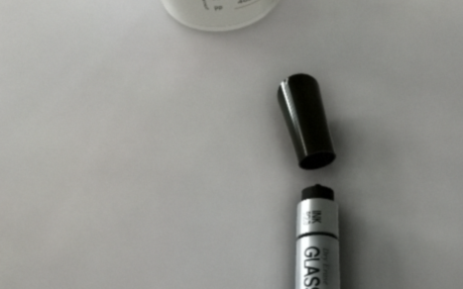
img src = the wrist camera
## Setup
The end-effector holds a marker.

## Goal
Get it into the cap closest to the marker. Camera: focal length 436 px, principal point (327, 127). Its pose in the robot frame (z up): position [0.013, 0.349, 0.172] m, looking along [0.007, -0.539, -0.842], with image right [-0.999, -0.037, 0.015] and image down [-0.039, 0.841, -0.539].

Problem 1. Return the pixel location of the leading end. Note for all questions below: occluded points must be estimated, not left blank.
(317, 184)
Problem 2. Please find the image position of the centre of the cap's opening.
(317, 160)
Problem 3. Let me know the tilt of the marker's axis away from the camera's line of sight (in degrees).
64.5°
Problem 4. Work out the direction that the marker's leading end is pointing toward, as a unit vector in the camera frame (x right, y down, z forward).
[-0.01, -0.84, 0.54]
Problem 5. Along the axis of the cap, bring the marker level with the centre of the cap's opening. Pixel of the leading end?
(312, 164)
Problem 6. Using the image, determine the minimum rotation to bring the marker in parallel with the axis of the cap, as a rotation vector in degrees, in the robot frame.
[-2, 0, 14]
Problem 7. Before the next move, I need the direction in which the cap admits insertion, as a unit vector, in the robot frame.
[0.29, -0.96, 0.03]
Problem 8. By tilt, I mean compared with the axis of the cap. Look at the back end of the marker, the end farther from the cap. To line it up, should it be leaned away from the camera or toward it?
Away
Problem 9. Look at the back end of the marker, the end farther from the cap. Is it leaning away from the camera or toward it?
Toward it
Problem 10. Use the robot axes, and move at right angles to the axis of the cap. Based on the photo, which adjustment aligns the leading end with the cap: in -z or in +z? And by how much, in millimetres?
+z, 2.7 mm
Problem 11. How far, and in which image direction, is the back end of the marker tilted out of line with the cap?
13.4° to the left
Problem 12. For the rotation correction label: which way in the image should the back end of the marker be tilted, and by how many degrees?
Right, 13.4°
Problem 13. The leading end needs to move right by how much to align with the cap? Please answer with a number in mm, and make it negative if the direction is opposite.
2.5
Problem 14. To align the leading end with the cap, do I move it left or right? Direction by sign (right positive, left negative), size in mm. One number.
2.5
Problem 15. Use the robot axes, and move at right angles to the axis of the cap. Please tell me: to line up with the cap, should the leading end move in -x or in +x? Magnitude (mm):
-x, 2.1 mm
